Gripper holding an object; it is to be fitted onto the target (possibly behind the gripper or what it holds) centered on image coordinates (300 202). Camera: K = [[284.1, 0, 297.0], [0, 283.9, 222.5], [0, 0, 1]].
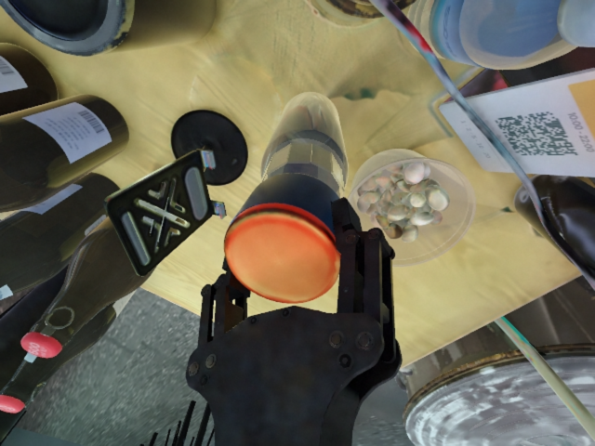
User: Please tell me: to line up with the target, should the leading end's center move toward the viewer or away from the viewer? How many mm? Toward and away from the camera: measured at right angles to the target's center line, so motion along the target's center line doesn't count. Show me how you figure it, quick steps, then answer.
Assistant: Leading end at (296, 220), target at (300, 202)
Gap along the axis ≈ 11.3 mm
Pushed straight on, it lands at (297, 210)
Its miss has a component of 9.1 px away from the viewer
Scale that way ≈ 1.33 px/mm
Offset = 9.1 / 1.33 = 6.8 mm
Final answer: toward, 6.8 mm
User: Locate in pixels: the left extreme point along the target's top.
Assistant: (256, 196)
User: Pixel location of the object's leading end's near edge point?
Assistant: (302, 172)
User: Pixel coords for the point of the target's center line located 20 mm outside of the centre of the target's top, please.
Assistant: (298, 219)
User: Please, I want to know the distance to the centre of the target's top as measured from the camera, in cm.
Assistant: 18.1 cm
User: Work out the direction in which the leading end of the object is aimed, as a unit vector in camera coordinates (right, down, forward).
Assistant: [0.20, -0.51, 0.84]
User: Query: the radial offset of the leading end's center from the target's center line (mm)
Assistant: 7.0 mm
